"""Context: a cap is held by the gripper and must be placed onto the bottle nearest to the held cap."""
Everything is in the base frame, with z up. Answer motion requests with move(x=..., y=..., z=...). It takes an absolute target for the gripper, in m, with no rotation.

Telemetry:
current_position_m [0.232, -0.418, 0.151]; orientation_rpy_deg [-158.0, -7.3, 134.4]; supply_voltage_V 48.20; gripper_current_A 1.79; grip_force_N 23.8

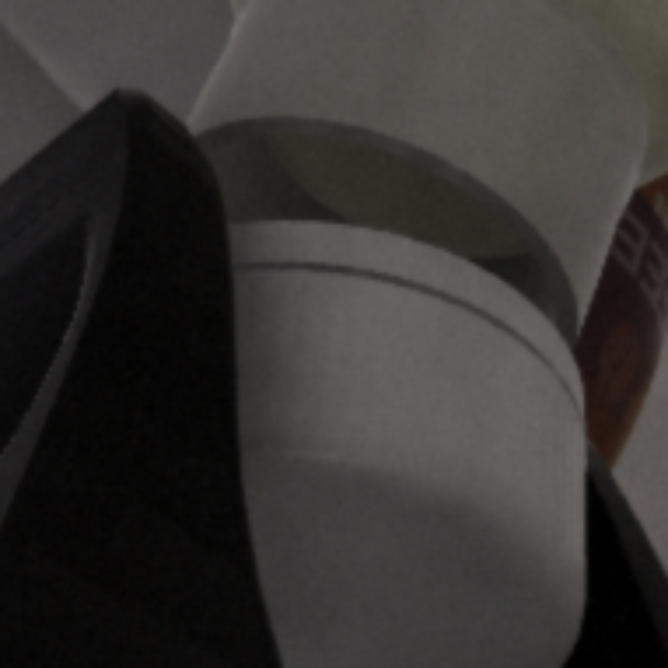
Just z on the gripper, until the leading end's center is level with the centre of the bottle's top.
move(x=0.232, y=-0.418, z=0.140)
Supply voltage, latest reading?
48.20 V
